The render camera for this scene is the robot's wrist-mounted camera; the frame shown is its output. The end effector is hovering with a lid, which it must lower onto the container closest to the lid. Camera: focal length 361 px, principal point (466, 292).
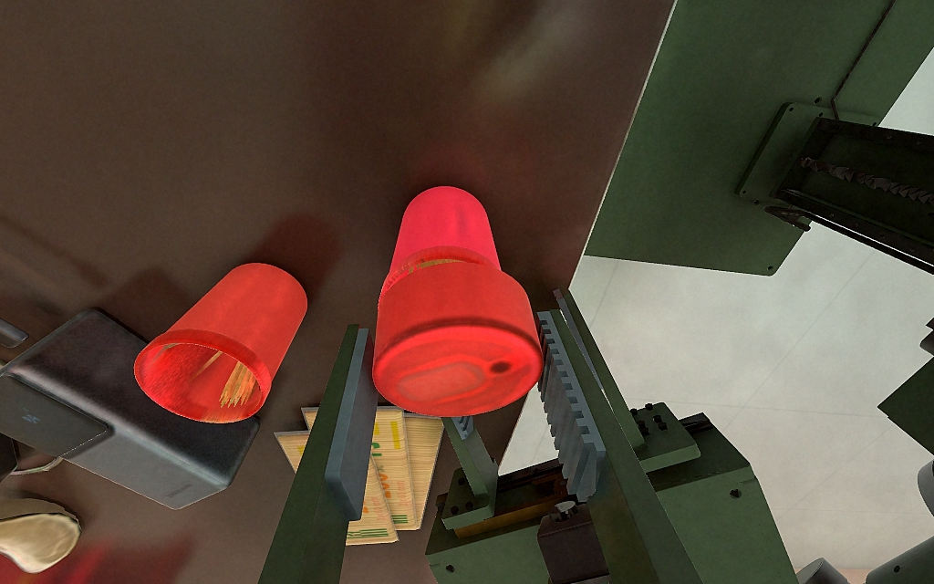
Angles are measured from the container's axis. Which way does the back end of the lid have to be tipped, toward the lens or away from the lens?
Toward the lens

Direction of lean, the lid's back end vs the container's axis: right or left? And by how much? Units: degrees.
2° right

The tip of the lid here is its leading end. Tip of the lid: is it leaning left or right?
Left.

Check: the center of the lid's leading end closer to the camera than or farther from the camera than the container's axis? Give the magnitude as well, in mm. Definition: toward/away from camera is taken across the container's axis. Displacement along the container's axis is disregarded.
2.2 mm closer

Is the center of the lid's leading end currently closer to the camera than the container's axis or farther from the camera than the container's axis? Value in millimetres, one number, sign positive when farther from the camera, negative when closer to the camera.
-2.2

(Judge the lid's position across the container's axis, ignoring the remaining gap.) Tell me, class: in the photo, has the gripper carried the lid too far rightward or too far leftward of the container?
It has carried it too far rightward.
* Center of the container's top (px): (446, 315)
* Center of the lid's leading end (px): (455, 320)
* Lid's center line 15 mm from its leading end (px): (457, 356)
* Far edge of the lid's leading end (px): (455, 363)
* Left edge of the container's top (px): (377, 316)
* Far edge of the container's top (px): (447, 364)
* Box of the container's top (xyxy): [377, 255, 512, 363]
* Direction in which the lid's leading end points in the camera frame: [-0.08, -0.70, 0.70]
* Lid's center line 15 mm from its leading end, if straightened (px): (456, 350)
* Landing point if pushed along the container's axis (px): (454, 309)
